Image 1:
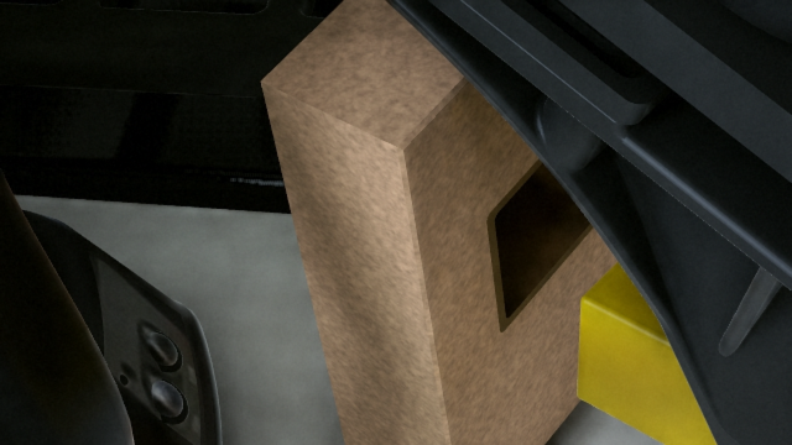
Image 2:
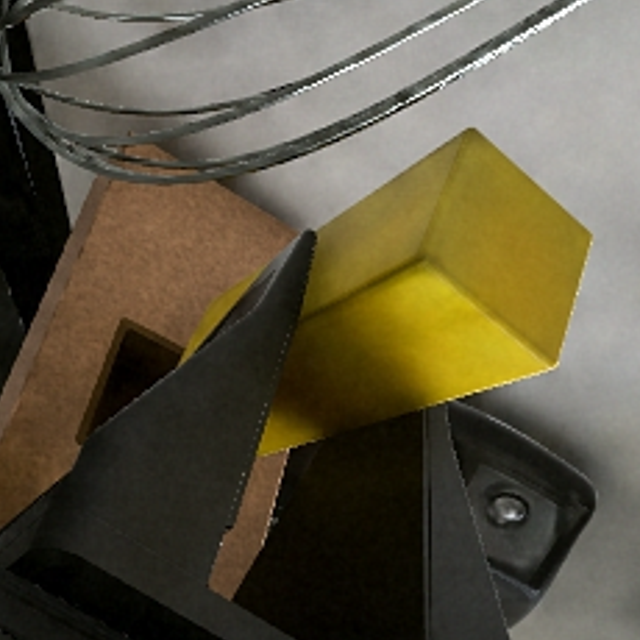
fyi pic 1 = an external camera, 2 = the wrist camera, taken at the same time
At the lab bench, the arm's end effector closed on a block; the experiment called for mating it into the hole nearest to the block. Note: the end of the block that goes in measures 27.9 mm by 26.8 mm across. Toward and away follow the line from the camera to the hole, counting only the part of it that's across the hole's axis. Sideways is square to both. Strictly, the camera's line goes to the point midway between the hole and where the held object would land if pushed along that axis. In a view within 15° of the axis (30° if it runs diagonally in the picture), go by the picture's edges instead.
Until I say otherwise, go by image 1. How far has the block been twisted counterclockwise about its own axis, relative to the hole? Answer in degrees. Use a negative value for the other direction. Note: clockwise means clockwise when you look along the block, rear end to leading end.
-7.9
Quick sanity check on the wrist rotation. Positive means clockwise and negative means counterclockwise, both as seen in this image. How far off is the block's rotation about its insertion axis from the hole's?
7.9°
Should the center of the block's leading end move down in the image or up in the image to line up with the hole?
Up
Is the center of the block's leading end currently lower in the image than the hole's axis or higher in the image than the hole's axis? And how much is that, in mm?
Lower, 9 mm
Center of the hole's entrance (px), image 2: [163, 408]
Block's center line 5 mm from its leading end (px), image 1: [641, 317]
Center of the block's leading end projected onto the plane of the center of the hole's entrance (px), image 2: [195, 398]
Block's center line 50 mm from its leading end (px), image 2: [374, 312]
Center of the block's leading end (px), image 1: [618, 305]
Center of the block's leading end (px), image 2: [234, 378]
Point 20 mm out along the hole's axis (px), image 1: [638, 258]
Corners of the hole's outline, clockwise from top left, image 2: [127, 326], [233, 381], [199, 490], [85, 438]
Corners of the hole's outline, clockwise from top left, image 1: [592, 107], [598, 214], [506, 321], [494, 216]
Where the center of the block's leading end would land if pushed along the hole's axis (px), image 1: [529, 261]
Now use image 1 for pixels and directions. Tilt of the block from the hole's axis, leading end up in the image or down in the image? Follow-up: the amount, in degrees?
Up, 0.6°
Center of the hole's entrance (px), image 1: [548, 215]
